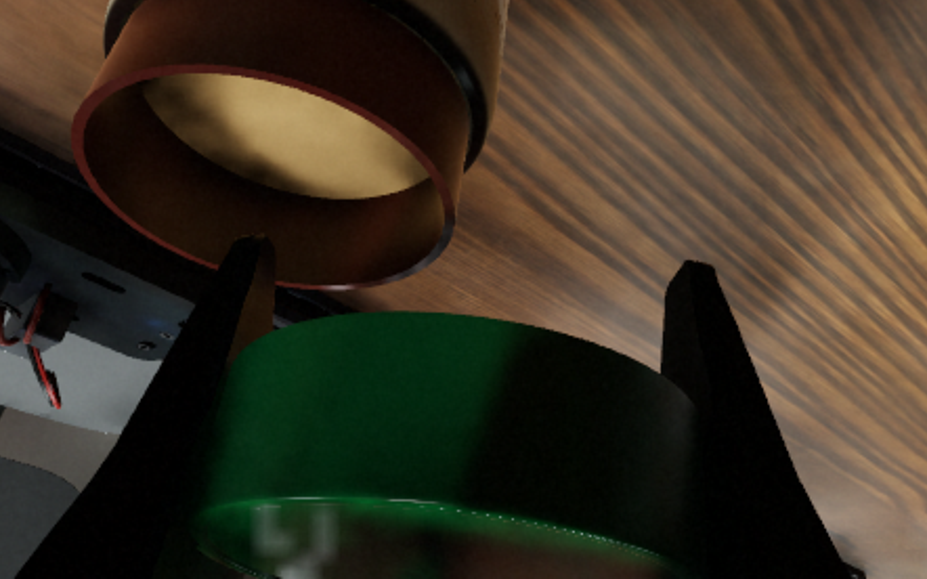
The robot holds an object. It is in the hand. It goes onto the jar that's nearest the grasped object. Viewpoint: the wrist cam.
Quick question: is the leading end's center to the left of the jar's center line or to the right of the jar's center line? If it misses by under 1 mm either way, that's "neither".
Right

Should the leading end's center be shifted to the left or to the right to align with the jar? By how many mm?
Left, 35.9 mm

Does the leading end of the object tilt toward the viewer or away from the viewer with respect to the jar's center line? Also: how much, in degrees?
Away, 1 degree

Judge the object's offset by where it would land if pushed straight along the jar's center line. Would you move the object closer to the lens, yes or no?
Yes

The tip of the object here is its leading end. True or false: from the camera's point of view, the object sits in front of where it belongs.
False
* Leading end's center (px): (462, 421)
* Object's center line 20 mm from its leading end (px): (444, 572)
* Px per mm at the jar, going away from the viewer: 3.5
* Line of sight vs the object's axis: 70 degrees
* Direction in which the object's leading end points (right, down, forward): [0.10, -0.78, 0.62]
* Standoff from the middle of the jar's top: 27.2 mm
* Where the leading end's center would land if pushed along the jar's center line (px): (483, 259)
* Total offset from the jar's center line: 36.1 mm
